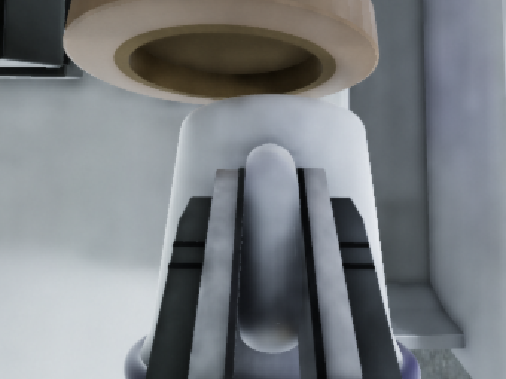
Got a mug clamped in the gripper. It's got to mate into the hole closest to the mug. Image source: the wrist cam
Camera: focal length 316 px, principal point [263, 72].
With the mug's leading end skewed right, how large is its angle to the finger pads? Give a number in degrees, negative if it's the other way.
0
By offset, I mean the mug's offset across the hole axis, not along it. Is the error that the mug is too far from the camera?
Yes
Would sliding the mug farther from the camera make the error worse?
Yes
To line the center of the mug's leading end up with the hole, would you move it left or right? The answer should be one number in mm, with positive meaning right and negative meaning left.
-20
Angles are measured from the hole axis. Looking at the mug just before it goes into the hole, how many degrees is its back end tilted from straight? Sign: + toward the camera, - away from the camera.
+9°
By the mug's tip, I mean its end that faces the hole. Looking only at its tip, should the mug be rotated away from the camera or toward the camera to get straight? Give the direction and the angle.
Toward the camera, 9°
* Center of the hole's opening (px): [228, 73]
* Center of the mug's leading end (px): [271, 125]
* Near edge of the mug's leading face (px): [279, 90]
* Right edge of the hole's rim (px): [320, 75]
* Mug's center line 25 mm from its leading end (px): [271, 182]
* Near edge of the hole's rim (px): [220, 32]
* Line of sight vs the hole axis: 71 degrees
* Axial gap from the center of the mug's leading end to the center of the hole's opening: 21 mm
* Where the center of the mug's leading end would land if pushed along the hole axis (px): [271, 82]
